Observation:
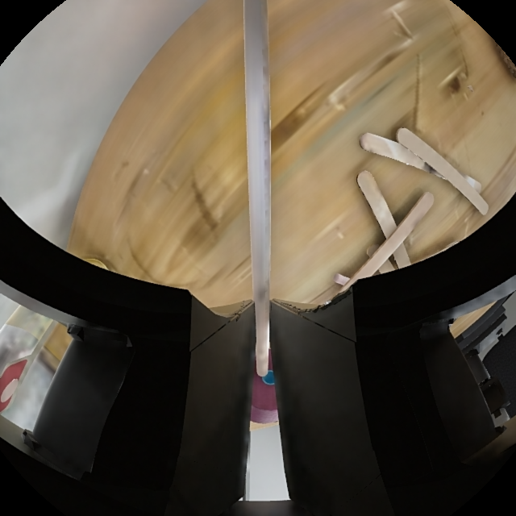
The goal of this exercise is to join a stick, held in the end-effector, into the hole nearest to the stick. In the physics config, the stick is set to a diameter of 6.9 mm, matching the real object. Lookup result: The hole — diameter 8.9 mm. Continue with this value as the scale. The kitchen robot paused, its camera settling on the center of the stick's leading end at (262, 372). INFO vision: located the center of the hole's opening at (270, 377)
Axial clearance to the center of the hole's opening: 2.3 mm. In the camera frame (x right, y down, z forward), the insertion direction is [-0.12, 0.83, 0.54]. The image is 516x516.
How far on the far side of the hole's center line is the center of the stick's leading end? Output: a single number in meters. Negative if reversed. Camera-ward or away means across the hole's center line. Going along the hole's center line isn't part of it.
0.0008
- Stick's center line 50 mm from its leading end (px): (261, 323)
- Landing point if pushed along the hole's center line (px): (261, 373)
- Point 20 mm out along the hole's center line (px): (276, 362)
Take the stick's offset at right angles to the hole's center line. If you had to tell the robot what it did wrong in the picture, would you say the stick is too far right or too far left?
I'd say it's too far left.
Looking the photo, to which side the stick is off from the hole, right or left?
Left
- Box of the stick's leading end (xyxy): [256, 367, 267, 376]
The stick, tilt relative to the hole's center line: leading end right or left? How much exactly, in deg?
Right, 8 deg
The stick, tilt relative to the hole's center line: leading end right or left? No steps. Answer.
Right
